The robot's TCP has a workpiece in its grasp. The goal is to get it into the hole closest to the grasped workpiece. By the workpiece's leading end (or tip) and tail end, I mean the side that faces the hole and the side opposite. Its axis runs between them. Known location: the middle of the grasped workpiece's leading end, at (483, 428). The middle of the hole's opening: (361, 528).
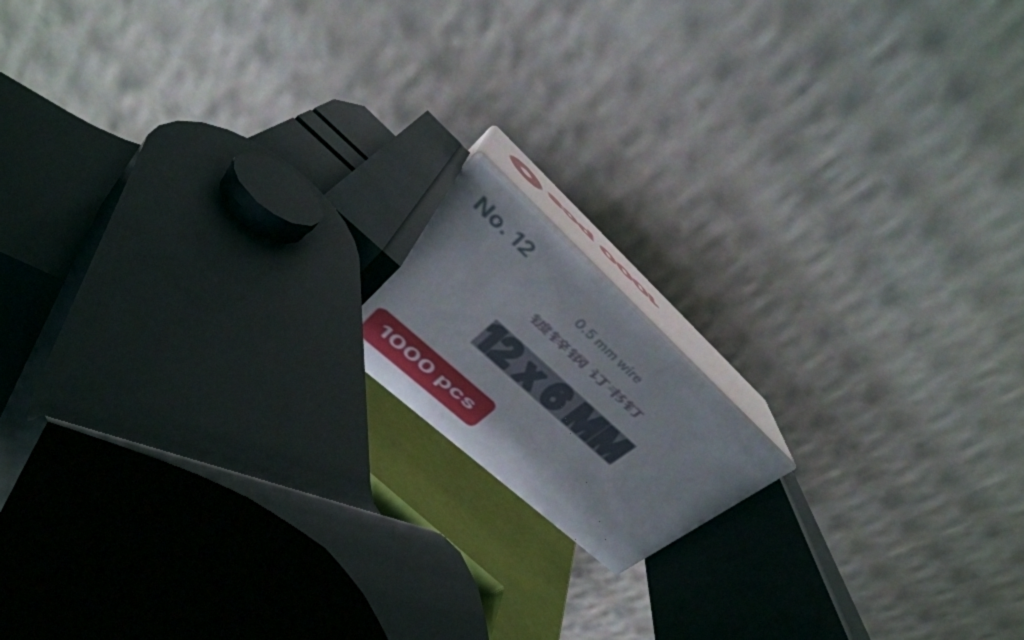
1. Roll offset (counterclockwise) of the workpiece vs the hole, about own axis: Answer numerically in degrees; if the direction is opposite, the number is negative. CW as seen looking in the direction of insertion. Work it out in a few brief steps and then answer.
Across its leading end, its midline runs from (329, 300) to (613, 537)
Matched to the hole, that would run from (335, 293) to (613, 548)
So it's rolled about 4° counterclockwise
=> +4
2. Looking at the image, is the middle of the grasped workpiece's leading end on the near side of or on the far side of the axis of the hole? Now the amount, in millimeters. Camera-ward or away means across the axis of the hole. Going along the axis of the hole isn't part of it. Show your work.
Leading end at (483, 428), hole at (361, 528)
Gap along the axis ≈ 31.4 mm
Pushed straight in, it lands at (358, 517)
Its miss has a component of 3.6 px to the far side
Scale that way ≈ 4.97 px/mm
Offset = 3.6 / 4.97 = 0.7 mm
=> far side, 0.7 mm
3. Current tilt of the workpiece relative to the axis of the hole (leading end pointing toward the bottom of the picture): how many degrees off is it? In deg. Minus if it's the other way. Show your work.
Leading end at (483, 428)
20 mm back along its center line: (588, 345)
If it were straight, that would be at (587, 354)
The difference has a component of 7.3 px toward the top of the picture
At about 7.87 px/mm, that's 7.3 / 7.87 = 0.9 mm
Its tail end leans asin(0.9 / 20) = 3° that way, so its leading end points toward the bottom of the picture
=> +3
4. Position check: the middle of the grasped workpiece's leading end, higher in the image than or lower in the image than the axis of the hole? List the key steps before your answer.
Leading end at (483, 428), hole at (361, 528)
Gap along the axis ≈ 31.4 mm
Pushed straight in, it lands at (358, 517)
Its miss has a component of 10.5 px toward the top of the picture
Scale that way ≈ 6.13 px/mm
Offset = 10.5 / 6.13 = 1.7 mm
=> higher
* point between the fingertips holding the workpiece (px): (567, 360)
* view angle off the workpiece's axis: 59°
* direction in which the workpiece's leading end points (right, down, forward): [-0.70, 0.61, 0.38]
